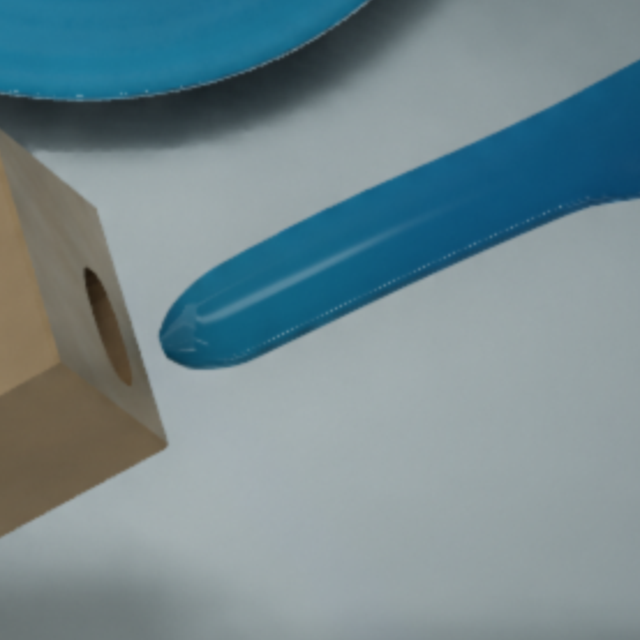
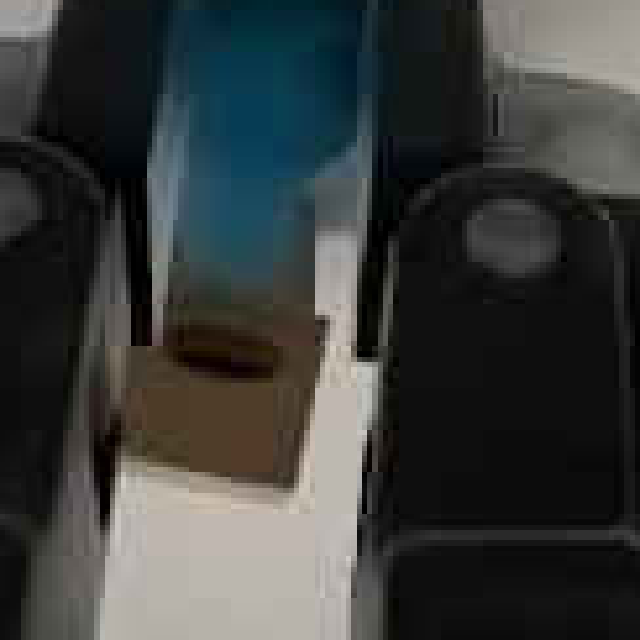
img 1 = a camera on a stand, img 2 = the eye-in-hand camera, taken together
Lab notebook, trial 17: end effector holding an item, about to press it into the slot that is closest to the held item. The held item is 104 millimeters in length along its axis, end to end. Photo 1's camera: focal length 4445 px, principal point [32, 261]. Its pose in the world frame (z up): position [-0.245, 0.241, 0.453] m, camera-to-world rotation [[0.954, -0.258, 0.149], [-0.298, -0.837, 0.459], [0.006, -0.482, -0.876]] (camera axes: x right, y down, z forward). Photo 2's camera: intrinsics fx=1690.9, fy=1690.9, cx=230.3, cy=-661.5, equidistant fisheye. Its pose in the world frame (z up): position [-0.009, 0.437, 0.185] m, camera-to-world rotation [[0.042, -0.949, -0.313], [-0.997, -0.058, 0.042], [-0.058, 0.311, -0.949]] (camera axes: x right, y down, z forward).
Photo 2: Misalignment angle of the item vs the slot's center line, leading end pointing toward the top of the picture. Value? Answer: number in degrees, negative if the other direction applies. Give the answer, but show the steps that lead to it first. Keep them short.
Leading end at [230, 279]
50 mm back along its center line: [249, 141]
If it were straight, that would be at [235, 186]
The difference has a component of 44.9 px toward the top of the picture
At about 10.39 px/mm, that's 44.9 / 10.39 = 4.3 mm
Its rear end leans asin(4.3 / 50) = 5° that way, so its leading end points toward the bottom of the picture
So: -5
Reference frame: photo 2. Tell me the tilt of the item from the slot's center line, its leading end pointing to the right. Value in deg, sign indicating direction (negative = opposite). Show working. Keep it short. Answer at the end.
Leading end at [230, 279]
50 mm back along its center line: [249, 141]
If it were straight, that would be at [235, 186]
The difference has a component of 14.2 px to the right
At about 11.13 px/mm, that's 14.2 / 11.13 = 1.3 mm
Its rear end leans asin(1.3 / 50) = 1° that way, so its leading end points to the left
So: -1
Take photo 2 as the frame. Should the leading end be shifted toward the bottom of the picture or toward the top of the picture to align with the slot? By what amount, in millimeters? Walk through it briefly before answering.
Leading end at [230, 279], slot at [220, 352]
Gap along the axis ≈ 1.8 mm
Pushed straight in, it lands at [230, 281]
Its miss has a component of 70.2 px toward the top of the picture
Scale that way ≈ 8.05 px/mm
Offset = 70.2 / 8.05 = 8.7 mm
So: Down, 8.7 mm
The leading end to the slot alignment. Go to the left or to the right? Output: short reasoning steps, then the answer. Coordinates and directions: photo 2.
Leading end at [230, 279], slot at [220, 352]
Gap along the axis ≈ 1.8 mm
Pushed straight in, it lands at [230, 281]
Its miss has a component of 9.9 px to the right
Scale that way ≈ 8.62 px/mm
Offset = 9.9 / 8.62 = 1.1 mm
So: Left
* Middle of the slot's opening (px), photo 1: [107, 326]
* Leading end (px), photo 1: [163, 346]
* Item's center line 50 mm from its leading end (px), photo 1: [609, 135]
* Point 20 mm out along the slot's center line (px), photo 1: [277, 233]
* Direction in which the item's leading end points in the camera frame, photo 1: [-0.87, 0.42, 0.24]
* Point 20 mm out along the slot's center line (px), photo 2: [221, 328]
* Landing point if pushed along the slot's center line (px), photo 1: [148, 354]
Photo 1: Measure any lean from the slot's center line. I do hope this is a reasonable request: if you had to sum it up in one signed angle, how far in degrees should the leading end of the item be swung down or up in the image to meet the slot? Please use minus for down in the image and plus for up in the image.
-3°
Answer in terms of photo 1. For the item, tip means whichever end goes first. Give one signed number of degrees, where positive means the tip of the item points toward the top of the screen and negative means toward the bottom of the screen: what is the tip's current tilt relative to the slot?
3
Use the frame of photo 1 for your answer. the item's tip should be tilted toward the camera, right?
no
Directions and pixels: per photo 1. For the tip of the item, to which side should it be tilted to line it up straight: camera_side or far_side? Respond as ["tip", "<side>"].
["tip", "far_side"]
